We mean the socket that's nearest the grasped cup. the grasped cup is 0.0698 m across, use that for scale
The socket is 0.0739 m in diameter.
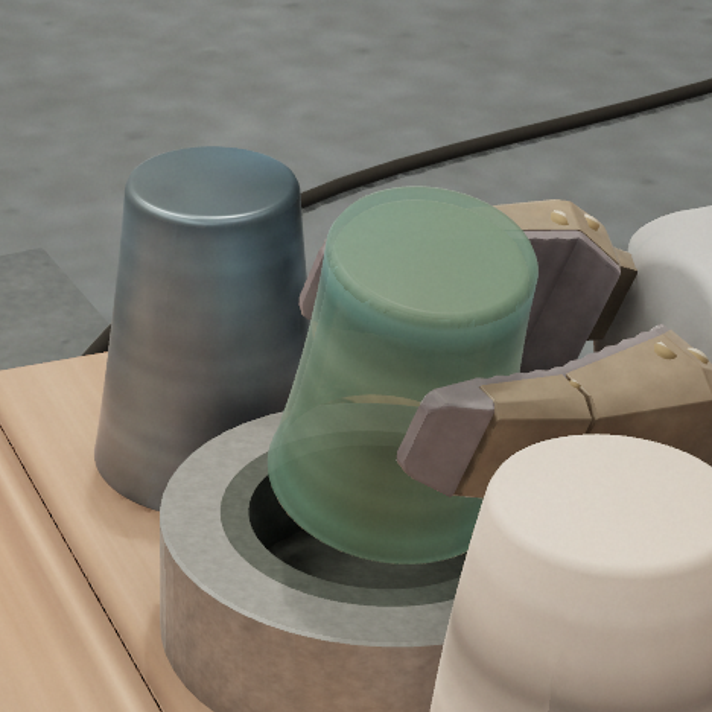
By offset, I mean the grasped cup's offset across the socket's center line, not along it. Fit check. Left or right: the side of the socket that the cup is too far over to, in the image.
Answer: Right
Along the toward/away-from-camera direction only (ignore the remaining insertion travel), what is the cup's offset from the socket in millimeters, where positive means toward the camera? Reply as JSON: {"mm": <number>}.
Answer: {"mm": -5.8}
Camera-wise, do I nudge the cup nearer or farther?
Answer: nearer
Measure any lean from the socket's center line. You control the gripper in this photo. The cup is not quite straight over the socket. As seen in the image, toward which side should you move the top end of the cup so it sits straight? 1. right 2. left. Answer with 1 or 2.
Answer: 2
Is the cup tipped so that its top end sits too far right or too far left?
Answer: right
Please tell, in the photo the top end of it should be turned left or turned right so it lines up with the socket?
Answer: left
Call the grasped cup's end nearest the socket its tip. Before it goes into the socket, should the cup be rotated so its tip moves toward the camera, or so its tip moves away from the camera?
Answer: It should be rotated so its tip moves toward the camera.
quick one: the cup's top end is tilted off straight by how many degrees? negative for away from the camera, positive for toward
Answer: +12°
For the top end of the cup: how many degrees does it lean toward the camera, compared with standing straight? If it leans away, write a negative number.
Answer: +12°
